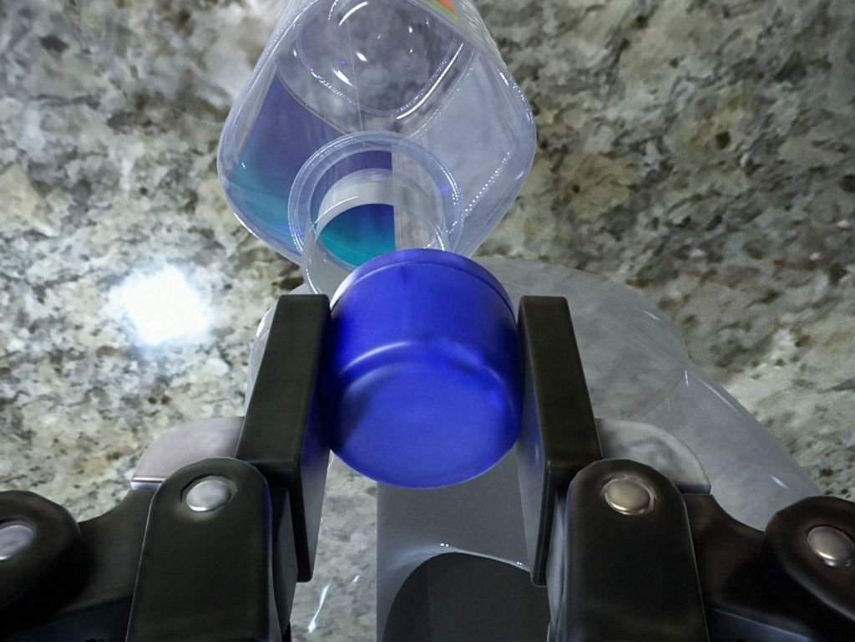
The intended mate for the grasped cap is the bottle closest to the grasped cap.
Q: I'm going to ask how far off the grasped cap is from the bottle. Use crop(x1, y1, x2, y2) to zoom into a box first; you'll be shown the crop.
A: crop(190, 90, 580, 480)
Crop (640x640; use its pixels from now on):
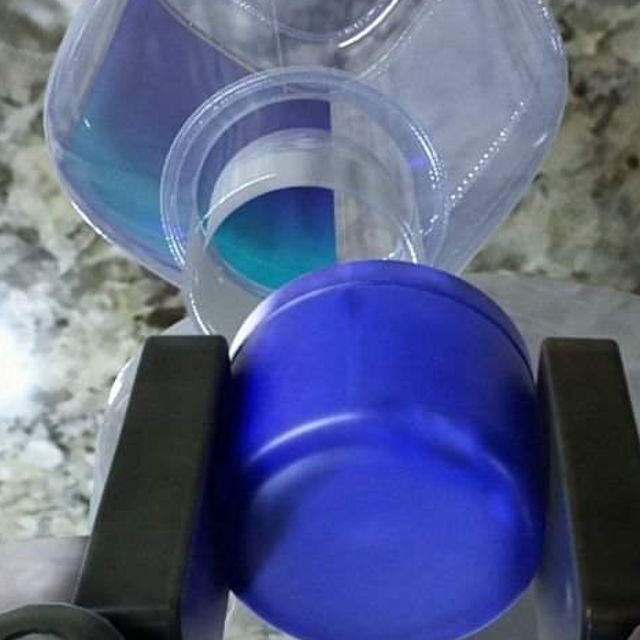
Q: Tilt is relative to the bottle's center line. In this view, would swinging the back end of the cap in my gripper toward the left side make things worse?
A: Yes
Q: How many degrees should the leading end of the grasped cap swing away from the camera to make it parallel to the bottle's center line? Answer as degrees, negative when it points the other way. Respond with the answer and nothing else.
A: 5
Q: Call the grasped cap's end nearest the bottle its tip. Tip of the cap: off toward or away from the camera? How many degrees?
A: Toward, 5°
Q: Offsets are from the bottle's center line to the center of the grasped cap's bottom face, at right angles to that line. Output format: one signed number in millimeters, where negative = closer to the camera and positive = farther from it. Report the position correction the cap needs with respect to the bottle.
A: -7.3
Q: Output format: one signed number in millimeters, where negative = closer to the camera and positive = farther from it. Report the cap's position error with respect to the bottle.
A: 7.3
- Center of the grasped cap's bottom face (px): (379,390)
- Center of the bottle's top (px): (305,284)
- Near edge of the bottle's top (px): (298,167)
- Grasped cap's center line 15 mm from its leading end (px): (378,489)
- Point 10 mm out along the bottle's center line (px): (305,331)
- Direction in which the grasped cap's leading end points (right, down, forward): [0.00, -0.59, 0.81]
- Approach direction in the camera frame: [-0.05, -0.52, 0.85]
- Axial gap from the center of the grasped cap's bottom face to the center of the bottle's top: 9.5 mm
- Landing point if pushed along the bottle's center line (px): (375,343)
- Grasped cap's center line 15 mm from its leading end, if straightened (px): (387,477)
